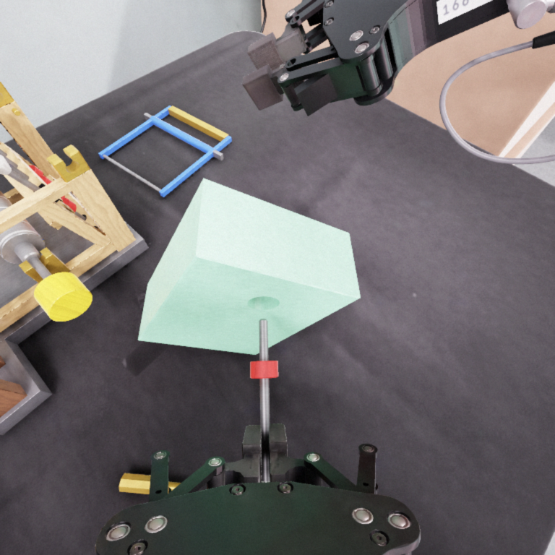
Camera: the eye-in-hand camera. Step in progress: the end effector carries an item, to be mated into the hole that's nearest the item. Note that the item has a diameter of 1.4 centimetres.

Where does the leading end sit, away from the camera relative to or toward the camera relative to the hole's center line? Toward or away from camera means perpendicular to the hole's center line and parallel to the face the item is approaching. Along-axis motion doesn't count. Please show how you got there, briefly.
Leading end at (263, 319), hole at (263, 303)
Gap along the axis ≈ 7.6 mm
Pushed straight in, it lands at (263, 305)
Its miss has a component of 2.1 px away from the camera
Scale that way ≈ 0.78 px/mm
Offset = 2.1 / 0.78 = 2.7 mm
So: Away
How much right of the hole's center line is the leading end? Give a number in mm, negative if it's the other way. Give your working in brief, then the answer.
Leading end at (263, 319), hole at (263, 303)
Gap along the axis ≈ 7.6 mm
Pushed straight in, it lands at (263, 305)
Its miss has a component of 0.5 px left
Scale that way ≈ 1.91 px/mm
Offset = 0.5 / 1.91 = 0.3 mm
So: -0.3
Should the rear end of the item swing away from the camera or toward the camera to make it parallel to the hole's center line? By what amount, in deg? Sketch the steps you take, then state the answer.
If it were straight, the item would be seen about 68° from end-on
It's seen about 83° from end-on
Its rear end leans 83 - 68 = 15° away from the camera, so its leading end points toward the camera
So: Toward, 15 degrees
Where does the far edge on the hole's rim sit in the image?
(263, 309)
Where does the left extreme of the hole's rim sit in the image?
(247, 303)
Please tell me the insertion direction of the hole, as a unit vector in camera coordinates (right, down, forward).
[-0.04, -0.88, 0.48]
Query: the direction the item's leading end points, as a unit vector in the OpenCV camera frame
[-0.03, -0.97, 0.25]
